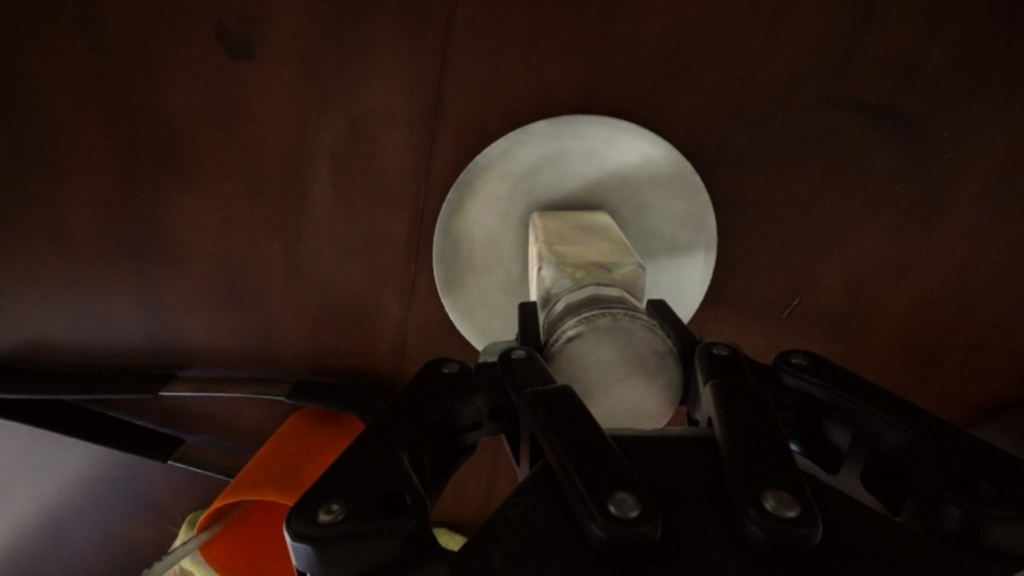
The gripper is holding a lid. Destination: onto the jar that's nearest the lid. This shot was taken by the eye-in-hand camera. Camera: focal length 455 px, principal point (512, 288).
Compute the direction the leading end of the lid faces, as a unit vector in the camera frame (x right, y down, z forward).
[0.01, -0.25, 0.97]

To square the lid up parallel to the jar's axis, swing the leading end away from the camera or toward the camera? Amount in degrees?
Toward, 10 degrees

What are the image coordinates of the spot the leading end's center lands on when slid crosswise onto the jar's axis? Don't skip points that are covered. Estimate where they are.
(607, 370)

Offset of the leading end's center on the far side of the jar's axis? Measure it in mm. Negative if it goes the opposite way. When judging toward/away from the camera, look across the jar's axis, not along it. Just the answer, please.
0.3

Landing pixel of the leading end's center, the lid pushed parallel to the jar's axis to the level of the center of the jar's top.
(597, 344)

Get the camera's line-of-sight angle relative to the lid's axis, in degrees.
27 degrees

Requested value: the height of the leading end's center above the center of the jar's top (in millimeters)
16.2 mm

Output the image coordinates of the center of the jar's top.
(598, 343)

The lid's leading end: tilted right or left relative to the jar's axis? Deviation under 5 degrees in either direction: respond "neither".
neither

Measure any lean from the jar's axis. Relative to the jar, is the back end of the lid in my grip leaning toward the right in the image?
Yes

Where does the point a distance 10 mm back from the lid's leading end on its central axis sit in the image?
(612, 386)

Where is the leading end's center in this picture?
(606, 371)

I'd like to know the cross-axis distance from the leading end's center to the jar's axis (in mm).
0.4 mm
